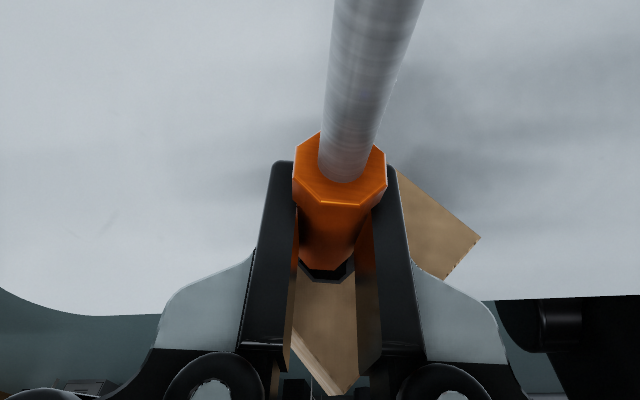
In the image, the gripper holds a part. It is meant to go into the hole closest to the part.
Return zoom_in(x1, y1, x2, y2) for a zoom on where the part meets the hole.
zoom_in(200, 90, 510, 400)
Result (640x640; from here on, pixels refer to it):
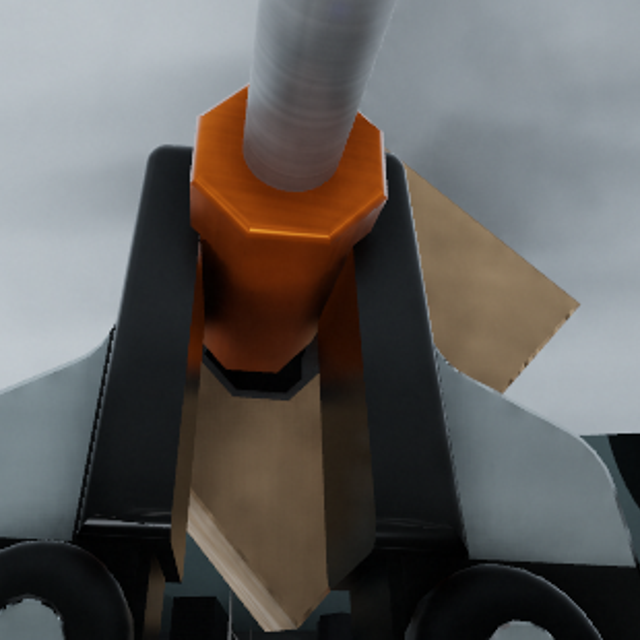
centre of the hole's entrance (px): (263, 335)
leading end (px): (253, 315)
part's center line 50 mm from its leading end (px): (311, 64)
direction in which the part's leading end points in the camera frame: [-0.07, 0.46, 0.88]
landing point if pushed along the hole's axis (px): (247, 343)
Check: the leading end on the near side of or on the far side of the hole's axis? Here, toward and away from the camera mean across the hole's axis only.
near side
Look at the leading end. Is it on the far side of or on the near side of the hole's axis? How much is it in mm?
near side, 2 mm
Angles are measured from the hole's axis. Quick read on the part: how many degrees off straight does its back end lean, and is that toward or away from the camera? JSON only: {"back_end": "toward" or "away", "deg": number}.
{"back_end": "toward", "deg": 6}
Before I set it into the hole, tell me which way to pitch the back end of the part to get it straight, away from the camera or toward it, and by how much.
Away from the camera by 6°
